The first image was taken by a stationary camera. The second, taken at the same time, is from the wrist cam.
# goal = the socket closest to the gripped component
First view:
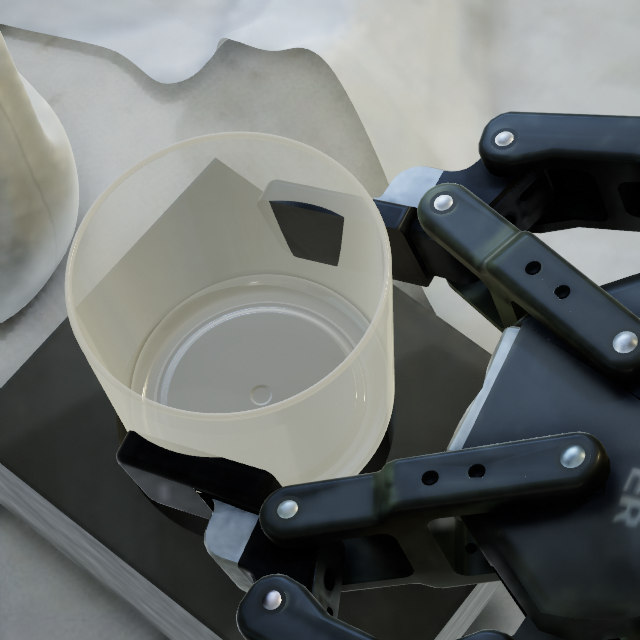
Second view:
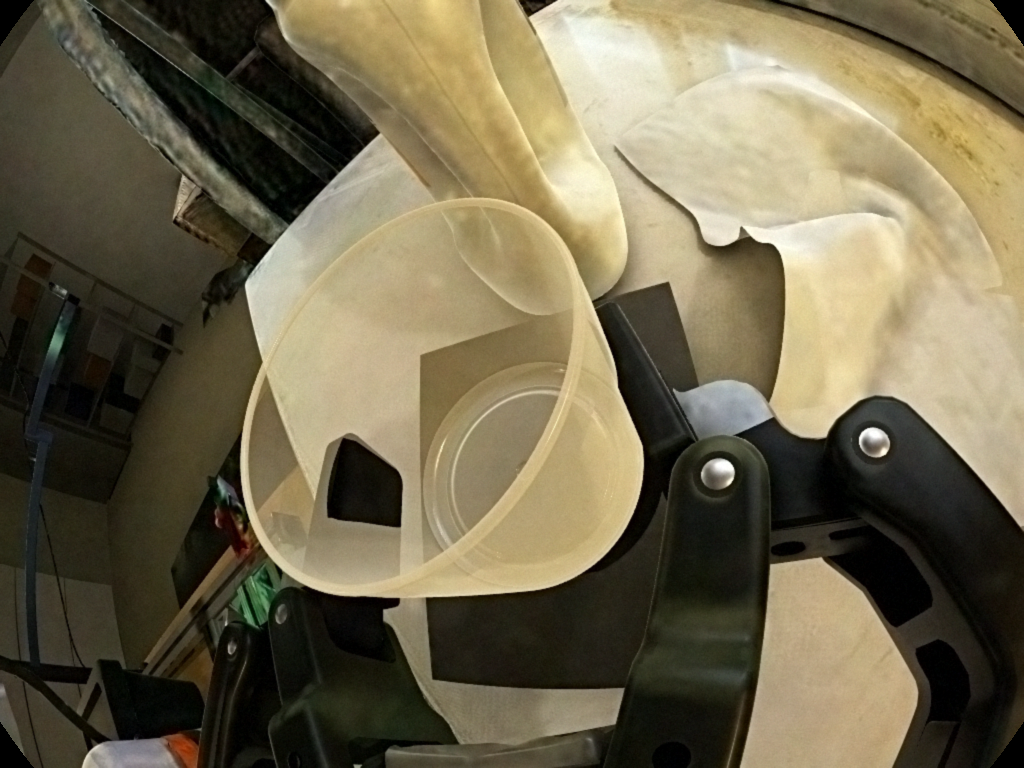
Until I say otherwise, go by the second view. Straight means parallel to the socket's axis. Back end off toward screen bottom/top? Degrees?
Toward screen top, 6°
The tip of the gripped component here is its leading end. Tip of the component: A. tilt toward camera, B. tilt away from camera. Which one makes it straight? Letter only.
B
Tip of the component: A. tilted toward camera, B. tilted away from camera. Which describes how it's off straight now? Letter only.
A
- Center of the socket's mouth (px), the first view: (256, 411)
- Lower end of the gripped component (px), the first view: (262, 398)
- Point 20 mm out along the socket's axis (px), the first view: (253, 379)
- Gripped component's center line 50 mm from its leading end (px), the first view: (233, 292)
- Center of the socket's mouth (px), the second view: (550, 468)
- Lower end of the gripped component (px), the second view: (527, 472)
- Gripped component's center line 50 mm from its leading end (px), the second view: (403, 388)
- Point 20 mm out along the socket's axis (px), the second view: (523, 456)
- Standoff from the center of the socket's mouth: 15.6 mm
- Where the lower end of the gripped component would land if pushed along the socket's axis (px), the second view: (548, 480)
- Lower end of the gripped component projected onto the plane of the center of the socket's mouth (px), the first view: (263, 422)
